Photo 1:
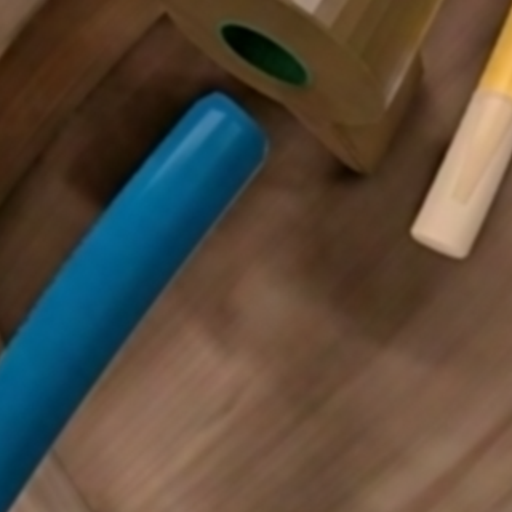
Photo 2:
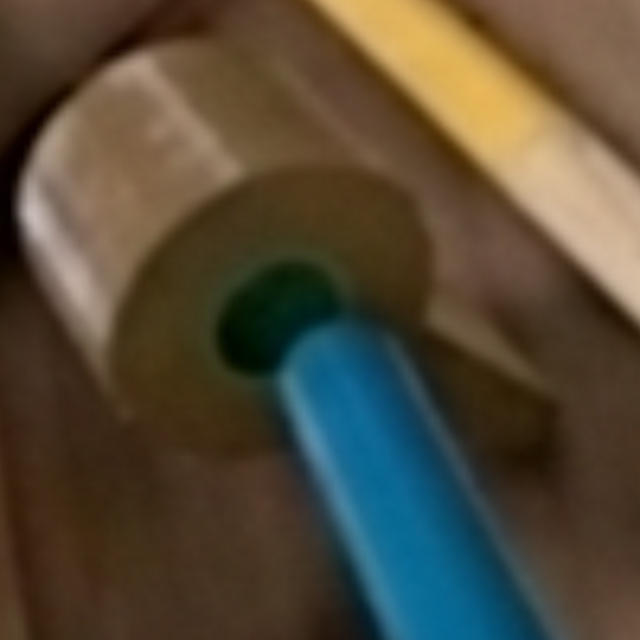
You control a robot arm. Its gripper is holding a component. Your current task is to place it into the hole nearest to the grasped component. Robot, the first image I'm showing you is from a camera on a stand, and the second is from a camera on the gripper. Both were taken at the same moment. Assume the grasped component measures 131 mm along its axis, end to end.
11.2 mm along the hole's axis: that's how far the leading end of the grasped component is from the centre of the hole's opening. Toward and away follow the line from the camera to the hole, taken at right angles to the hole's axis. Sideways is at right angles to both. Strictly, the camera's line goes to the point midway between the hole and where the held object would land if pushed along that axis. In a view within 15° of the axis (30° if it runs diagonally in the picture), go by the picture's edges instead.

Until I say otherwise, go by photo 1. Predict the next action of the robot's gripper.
Tilt the component's tail end 10° right and 5° to the far side, pivoting on its leading end. Move the component 2 mm left. Then slide it straight in.
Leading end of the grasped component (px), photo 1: (241, 117)
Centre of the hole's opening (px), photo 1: (263, 55)
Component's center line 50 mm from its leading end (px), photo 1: (58, 351)
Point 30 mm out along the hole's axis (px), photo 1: (173, 207)
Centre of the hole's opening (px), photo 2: (277, 319)
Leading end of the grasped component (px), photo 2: (332, 360)
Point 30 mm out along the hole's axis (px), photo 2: (384, 458)
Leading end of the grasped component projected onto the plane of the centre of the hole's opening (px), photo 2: (294, 311)
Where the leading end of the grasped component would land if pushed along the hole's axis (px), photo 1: (274, 62)
